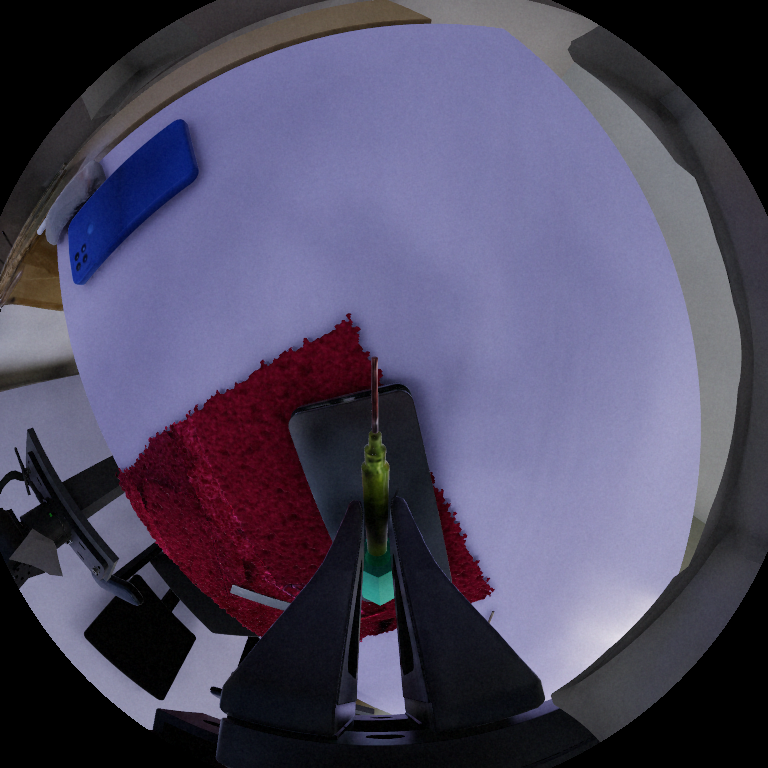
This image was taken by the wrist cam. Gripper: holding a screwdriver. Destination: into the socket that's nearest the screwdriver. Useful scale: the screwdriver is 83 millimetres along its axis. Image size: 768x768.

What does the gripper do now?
Swing the screwdriver's tail end 6 degrees closer to the camera, pivoting on its leading end. Move the screwdriver 0.0023 m closer to the camera. Then guide it straight in.
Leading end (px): (377, 549)
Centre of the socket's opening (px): (377, 556)
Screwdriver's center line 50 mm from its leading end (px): (375, 459)
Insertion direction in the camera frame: [0.01, 0.86, 0.50]
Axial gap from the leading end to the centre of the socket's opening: 0.0023 m
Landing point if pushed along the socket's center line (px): (377, 551)
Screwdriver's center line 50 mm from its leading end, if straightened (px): (372, 471)
